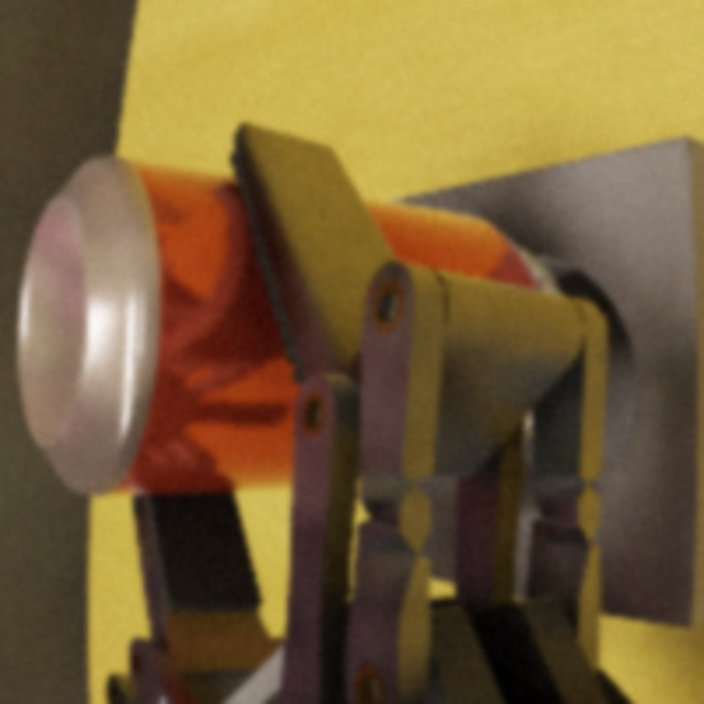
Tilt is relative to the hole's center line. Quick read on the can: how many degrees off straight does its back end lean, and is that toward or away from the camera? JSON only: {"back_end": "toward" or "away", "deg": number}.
{"back_end": "away", "deg": 4}

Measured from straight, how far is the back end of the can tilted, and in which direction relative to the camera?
4°, away from the camera

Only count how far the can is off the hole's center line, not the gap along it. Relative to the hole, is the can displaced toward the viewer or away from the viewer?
Away from the viewer

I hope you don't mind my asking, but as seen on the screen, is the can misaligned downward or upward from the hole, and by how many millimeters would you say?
Upward, 11 mm

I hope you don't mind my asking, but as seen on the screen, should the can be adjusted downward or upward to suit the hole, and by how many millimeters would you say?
Downward, 11 mm

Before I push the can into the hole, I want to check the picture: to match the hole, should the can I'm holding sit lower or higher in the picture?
lower
